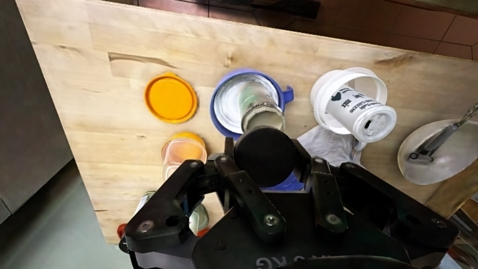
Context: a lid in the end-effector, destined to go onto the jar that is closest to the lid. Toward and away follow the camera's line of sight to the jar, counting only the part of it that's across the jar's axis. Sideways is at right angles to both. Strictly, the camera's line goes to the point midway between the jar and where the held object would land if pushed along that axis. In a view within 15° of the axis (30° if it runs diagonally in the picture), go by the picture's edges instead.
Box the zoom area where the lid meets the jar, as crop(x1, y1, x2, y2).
crop(190, 50, 320, 180)
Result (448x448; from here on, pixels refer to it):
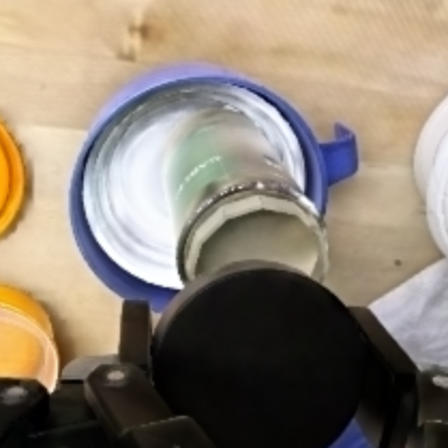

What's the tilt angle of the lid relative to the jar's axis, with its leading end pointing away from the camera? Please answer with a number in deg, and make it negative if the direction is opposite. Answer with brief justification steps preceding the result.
Leading end at (250, 359)
10 mm back along its center line: (259, 372)
If it were straight, that would be at (259, 385)
The difference has a component of 10.6 px closer to the camera
At about 3.34 px/mm, that's 10.6 / 3.34 = 3.2 mm
Its tail end leans asin(3.2 / 10) = 19° that way, so its leading end points farther from the camera
Answer: 19

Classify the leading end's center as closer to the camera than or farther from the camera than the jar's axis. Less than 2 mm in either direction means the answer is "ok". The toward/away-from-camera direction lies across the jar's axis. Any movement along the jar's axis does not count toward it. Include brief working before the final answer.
Leading end at (250, 359), jar at (259, 270)
Gap along the axis ≈ 46.1 mm
Pushed straight on, it lands at (222, 270)
Its miss has a component of 12.7 px closer to the camera
Scale that way ≈ 2.78 px/mm
Offset = 12.7 / 2.78 = 4.6 mm
Answer: Closer

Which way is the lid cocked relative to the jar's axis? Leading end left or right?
Left

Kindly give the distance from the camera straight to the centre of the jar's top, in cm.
20.2 cm

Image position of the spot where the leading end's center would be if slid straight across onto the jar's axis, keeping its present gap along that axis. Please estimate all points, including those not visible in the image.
(296, 359)
